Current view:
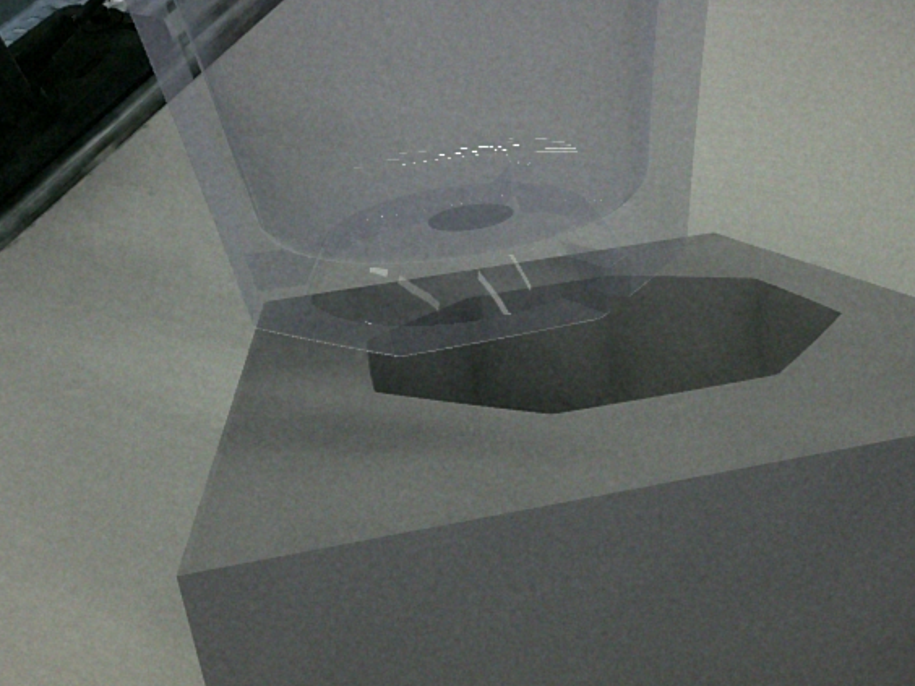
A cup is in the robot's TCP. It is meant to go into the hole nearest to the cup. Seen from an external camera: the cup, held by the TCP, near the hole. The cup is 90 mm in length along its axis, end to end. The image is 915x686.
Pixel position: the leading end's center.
[462, 261]
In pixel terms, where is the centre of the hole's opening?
[588, 327]
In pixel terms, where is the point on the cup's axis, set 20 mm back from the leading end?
[442, 126]
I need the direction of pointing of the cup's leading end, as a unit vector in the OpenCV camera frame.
[0.12, 0.88, 0.46]
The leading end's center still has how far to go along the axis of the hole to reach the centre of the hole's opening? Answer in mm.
14.2 mm
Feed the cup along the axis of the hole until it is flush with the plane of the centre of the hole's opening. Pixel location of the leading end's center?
[474, 350]
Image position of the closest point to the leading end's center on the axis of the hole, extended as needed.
[580, 240]
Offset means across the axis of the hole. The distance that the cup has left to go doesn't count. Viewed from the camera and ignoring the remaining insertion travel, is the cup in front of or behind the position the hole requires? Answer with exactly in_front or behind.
in_front
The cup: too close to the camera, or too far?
Too close
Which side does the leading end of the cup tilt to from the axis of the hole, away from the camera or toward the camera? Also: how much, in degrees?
9° away
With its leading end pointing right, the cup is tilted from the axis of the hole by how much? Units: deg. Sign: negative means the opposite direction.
0
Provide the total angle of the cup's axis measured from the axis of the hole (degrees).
9
